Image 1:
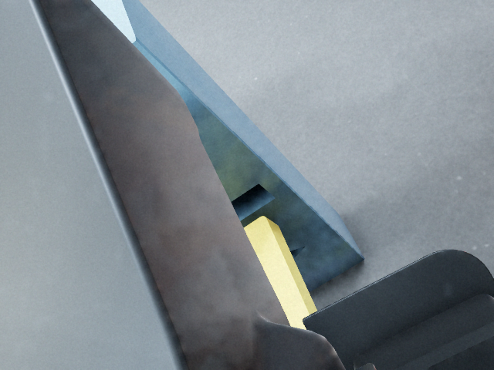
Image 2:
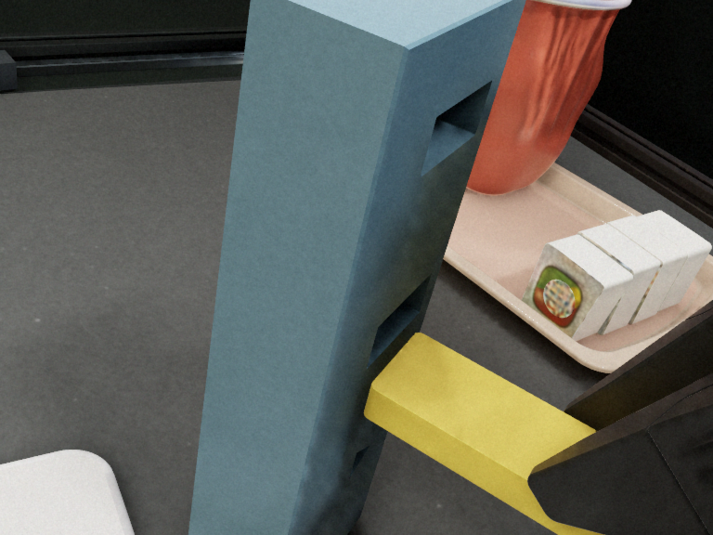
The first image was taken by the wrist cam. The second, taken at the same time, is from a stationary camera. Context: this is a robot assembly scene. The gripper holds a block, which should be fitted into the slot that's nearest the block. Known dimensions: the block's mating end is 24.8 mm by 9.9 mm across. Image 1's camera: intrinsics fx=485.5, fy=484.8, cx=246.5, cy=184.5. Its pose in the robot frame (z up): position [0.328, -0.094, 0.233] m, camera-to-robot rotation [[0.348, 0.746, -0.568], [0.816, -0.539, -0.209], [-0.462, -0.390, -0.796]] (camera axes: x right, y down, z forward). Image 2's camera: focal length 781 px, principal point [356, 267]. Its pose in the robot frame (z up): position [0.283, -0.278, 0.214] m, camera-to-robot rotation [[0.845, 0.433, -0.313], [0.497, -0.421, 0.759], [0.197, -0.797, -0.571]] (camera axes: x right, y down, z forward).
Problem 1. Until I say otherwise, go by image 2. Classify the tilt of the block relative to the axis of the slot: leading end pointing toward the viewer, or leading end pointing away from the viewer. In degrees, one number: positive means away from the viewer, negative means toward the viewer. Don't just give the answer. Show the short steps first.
If it were straight, the block would be seen about 77° from end-on
It's seen about 77° from end-on
Its tail end leans 77 - 77 = 0°
=> 0
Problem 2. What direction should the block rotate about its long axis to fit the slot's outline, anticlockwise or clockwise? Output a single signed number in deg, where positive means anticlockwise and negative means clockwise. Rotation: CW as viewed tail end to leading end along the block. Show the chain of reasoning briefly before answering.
Across its leading end, its midline runs from [385, 384] to [393, 356]
Matched to the slot, that would run from [384, 384] to [394, 355]
So it's rolled about 2° anticlockwise
=> -2
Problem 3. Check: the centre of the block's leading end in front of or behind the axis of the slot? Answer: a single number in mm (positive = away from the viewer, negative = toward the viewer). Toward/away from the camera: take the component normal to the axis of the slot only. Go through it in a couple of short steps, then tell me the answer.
Image 2: leading end at [389, 370], slot at [400, 319]
Image 1: leading end at [242, 236], slot at [233, 213]
Let g be the gap along the axis, d the offset away from image 2's camera, and s the offset downward in image 2
s ≈ 12.0 mm
In image 2 it looks 3.4 mm out along the axis: 0.97 g + 0.24 d - 0.01 s = 3.4
In image 1 it looks -0.3 mm across the axis (right is positive): 0.92 d - 0.39 s = -0.3
Solving: g = 2.5 mm, d = 4.8 mm
=> 4.8
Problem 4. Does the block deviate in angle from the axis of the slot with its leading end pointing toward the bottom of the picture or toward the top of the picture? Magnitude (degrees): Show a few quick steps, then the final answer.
Leading end at [389, 370]
30 mm back along its center line: [500, 434]
If it were straight, that would be at [501, 432]
The difference has a component of 2.6 px toward the bottom of the picture
At about 4.37 px/mm, that's 2.6 / 4.37 = 0.6 mm
Its tail end leans asin(0.6 / 30) = 1° that way, so its leading end points toward the top of the picture
=> up, 1°
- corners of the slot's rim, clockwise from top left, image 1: [191, 228], [258, 183], [275, 198], [211, 239]
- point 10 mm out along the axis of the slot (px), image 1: [243, 236]
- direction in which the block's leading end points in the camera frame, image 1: [-0.34, -0.76, 0.55]
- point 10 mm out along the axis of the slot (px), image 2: [437, 338]
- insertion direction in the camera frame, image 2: [-0.85, -0.43, 0.31]
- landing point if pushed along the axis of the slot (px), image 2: [380, 365]
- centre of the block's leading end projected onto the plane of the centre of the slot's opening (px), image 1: [240, 230]
